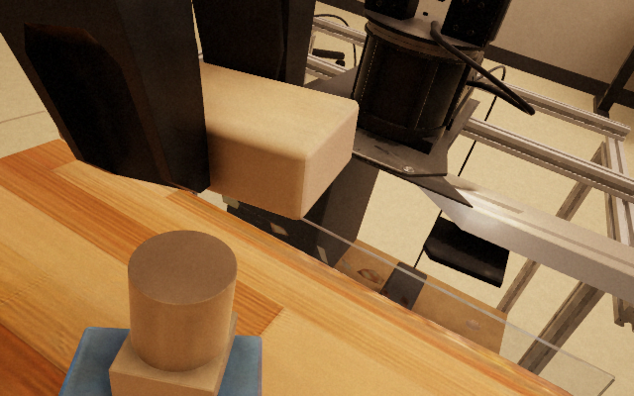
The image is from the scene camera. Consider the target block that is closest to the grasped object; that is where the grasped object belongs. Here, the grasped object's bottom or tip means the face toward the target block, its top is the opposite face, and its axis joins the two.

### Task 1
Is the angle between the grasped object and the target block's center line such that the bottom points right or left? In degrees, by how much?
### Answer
Right, 7 deg

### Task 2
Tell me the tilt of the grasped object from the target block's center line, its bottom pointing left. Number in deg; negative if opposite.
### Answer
-7

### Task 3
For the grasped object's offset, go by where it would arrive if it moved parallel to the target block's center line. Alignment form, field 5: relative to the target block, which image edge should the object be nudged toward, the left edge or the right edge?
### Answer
Left edge

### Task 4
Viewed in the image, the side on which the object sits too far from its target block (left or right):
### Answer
Right

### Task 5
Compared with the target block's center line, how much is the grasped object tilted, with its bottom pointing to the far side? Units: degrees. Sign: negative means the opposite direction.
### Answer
-1

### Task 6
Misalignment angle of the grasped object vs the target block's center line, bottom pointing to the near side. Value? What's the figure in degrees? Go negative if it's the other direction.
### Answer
1
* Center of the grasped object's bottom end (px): (208, 151)
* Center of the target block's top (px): (184, 263)
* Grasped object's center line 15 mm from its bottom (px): (205, 90)
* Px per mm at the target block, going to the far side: 2.5
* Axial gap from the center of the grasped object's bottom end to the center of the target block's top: 36.5 mm
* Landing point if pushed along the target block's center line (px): (198, 264)
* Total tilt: 7 deg
